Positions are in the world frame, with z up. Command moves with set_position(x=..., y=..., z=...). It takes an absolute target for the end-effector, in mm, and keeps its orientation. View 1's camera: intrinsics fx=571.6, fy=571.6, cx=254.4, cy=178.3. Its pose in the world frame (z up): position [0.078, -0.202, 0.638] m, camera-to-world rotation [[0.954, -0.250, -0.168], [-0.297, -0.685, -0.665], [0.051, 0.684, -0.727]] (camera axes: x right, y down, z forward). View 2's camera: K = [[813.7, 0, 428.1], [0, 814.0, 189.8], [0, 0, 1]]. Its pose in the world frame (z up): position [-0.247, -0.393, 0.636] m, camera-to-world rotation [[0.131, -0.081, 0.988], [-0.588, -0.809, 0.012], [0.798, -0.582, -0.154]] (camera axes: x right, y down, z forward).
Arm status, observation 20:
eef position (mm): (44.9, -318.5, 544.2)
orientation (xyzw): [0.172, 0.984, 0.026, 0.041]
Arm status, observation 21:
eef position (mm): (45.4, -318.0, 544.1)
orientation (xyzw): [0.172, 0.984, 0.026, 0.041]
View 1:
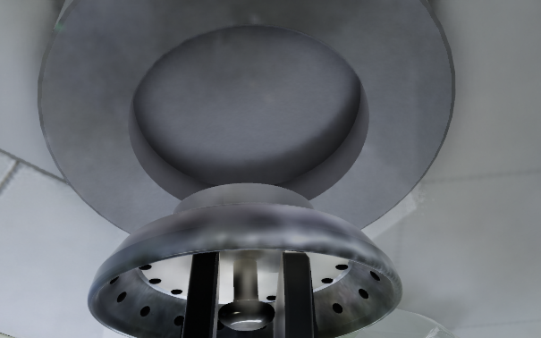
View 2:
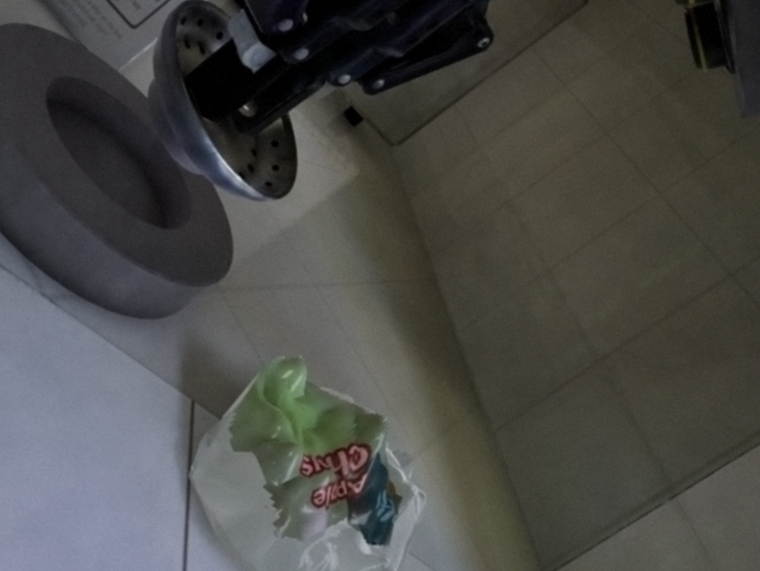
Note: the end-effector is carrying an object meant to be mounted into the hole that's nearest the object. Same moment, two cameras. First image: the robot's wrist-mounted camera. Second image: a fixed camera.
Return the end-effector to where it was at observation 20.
set_position(x=44.9, y=-318.5, z=544.2)
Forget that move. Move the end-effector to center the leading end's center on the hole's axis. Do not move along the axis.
set_position(x=50.7, y=-310.9, z=544.1)
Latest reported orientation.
[0.172, 0.984, 0.026, 0.041]
